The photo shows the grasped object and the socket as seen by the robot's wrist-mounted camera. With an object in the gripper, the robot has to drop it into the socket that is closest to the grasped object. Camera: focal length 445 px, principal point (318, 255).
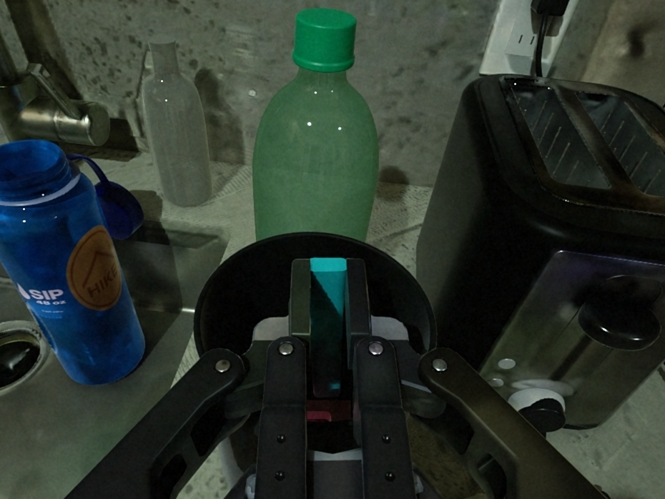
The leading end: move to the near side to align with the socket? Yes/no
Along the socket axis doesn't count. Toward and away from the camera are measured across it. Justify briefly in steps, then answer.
Leading end at (326, 391), socket at (316, 418)
Gap along the axis ≈ 29.0 mm
Pushed straight in, it lands at (324, 414)
Its miss has a component of 5.3 px to the far side
Scale that way ≈ 1.5 px/mm
Offset = 5.3 / 1.5 = 3.5 mm
So: yes
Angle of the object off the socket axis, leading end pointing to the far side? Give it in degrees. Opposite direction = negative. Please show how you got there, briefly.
Leading end at (326, 391)
50 mm back along its center line: (327, 352)
If it were straight, that would be at (332, 341)
The difference has a component of 10.6 px to the near side
At about 1.64 px/mm, that's 10.6 / 1.64 = 6.5 mm
Its top leans asin(6.5 / 50) = 7° that way, so its leading end points to the far side
So: 7
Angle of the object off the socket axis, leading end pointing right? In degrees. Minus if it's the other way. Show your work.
Leading end at (326, 391)
50 mm back along its center line: (327, 352)
If it were straight, that would be at (332, 341)
The difference has a component of 4.3 px left
At about 1.96 px/mm, that's 4.3 / 1.96 = 2.2 mm
Its top leans asin(2.2 / 50) = 3° that way, so its leading end points right
So: 3
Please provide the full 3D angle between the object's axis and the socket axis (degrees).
8
